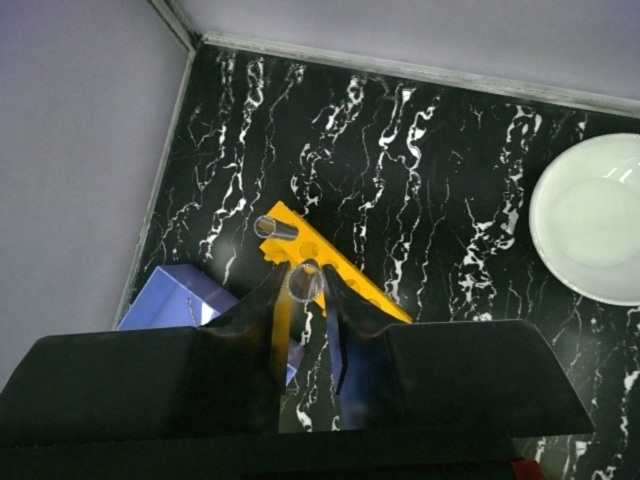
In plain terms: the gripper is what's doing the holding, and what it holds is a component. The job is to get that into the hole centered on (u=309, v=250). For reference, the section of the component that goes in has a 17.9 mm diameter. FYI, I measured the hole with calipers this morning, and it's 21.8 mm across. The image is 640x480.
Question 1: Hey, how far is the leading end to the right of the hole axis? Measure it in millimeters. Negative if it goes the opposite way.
2.0
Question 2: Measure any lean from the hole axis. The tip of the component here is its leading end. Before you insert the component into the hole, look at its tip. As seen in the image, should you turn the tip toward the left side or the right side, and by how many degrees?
The right side, 7 degrees
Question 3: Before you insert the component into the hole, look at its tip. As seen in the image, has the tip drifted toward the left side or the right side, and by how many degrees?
The left side, 7 degrees
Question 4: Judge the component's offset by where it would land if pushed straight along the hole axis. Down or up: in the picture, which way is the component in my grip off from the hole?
down
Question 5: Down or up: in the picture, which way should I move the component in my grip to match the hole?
up
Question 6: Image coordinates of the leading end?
(310, 266)
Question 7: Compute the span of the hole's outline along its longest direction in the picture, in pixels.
19 px
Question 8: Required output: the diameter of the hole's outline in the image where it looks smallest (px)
19 px
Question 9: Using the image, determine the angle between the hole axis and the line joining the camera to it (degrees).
8°
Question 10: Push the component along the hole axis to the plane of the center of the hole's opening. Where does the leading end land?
(310, 265)
